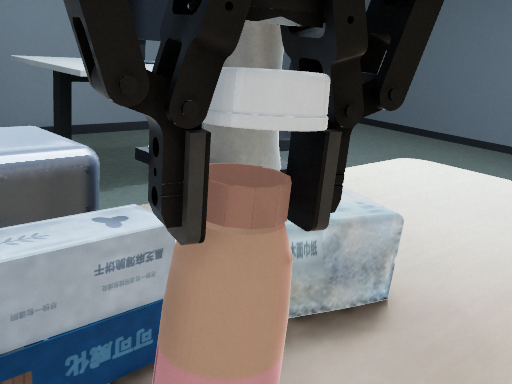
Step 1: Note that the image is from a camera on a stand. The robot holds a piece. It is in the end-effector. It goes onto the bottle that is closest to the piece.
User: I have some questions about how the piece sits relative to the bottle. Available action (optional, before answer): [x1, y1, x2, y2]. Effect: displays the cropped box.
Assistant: [170, 0, 440, 270]
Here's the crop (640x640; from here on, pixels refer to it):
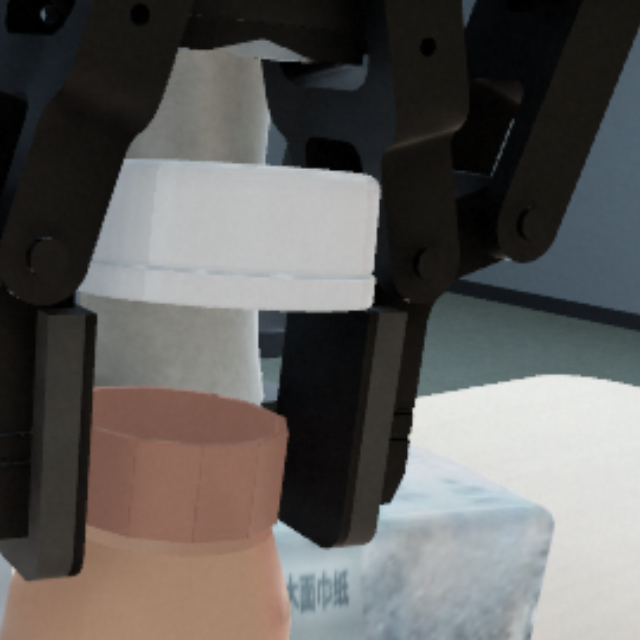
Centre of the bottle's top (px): (173, 412)
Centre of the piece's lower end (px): (223, 297)
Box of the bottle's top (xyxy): [57, 384, 288, 445]
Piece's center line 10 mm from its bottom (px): (227, 223)
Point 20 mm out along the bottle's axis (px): (185, 278)
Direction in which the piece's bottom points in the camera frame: [-0.06, 0.98, 0.19]
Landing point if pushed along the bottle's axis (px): (209, 433)
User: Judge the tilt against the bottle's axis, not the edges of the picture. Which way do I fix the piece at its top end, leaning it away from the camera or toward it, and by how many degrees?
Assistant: Toward the camera, 5°
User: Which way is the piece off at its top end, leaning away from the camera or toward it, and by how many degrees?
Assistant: Away from the camera, 5°
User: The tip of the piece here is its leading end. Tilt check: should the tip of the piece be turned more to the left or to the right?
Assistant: left
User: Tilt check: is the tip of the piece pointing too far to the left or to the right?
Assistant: right
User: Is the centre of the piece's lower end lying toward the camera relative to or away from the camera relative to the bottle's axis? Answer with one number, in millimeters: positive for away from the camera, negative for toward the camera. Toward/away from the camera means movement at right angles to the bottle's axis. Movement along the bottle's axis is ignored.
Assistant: -10.0
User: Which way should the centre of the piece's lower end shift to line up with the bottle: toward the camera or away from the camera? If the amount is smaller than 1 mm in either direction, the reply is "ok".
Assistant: Away
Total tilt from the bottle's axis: 5°
